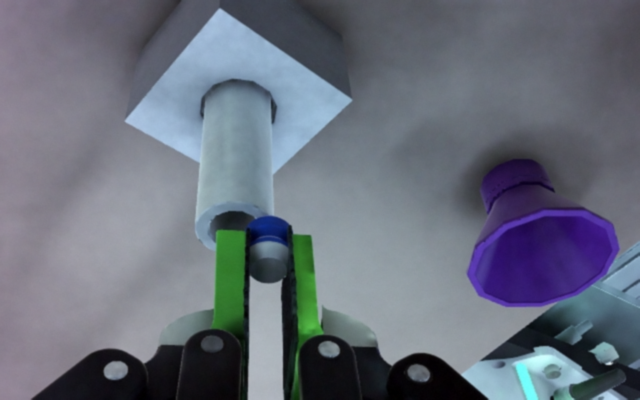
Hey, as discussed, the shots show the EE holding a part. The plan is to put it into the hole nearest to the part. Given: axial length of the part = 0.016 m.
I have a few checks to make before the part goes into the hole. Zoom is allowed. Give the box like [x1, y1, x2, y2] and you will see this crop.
[180, 150, 370, 340]
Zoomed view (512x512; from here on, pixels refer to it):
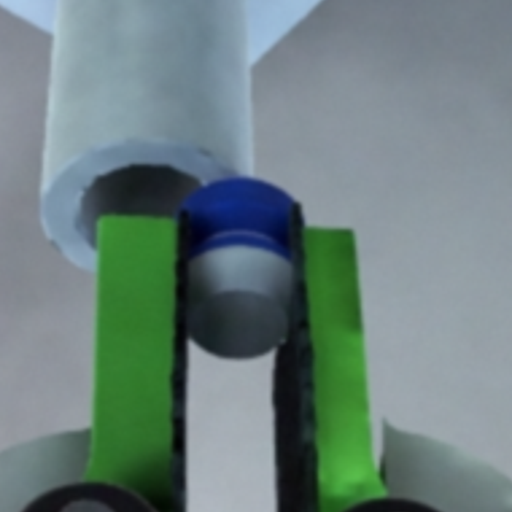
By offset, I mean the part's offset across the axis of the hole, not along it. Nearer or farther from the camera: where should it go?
farther
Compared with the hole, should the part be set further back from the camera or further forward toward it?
Further back
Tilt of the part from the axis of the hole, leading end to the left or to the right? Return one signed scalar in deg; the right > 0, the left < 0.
1.3
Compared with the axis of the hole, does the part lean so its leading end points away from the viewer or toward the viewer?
away
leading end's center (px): [239, 210]
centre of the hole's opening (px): [147, 215]
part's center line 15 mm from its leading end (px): [238, 317]
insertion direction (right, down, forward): [-0.06, -0.70, 0.71]
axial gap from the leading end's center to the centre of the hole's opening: 4.5 mm
